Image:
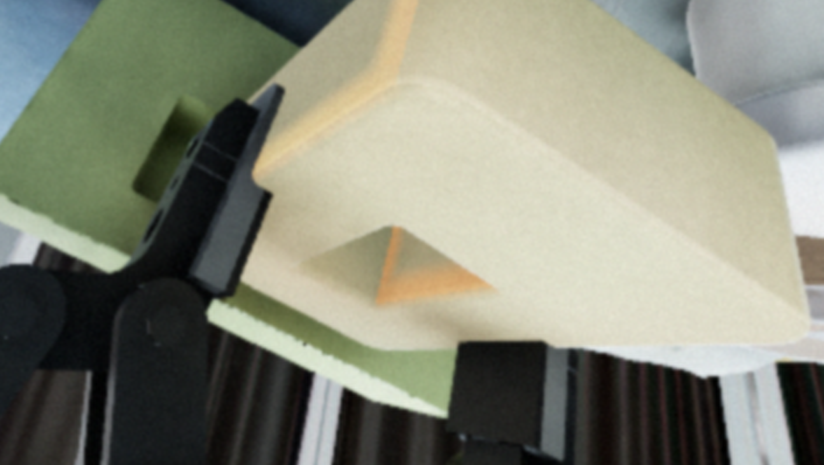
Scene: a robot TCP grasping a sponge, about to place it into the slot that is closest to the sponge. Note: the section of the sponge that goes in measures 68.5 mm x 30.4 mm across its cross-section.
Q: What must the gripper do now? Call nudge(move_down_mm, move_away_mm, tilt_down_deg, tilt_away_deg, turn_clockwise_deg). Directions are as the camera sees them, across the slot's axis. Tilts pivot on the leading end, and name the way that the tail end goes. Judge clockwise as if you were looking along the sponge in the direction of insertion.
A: nudge(-14.4, -0.7, 1, -4, 0)

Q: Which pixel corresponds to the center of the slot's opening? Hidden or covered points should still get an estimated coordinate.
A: [264, 195]

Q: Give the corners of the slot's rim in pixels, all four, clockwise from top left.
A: [182, 91], [378, 201], [348, 302], [128, 189]

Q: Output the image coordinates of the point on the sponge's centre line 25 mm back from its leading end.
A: [337, 228]

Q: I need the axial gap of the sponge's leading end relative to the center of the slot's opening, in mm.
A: 4.3

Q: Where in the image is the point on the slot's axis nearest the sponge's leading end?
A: [270, 193]

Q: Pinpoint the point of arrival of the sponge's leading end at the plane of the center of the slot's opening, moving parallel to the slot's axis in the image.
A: [283, 245]
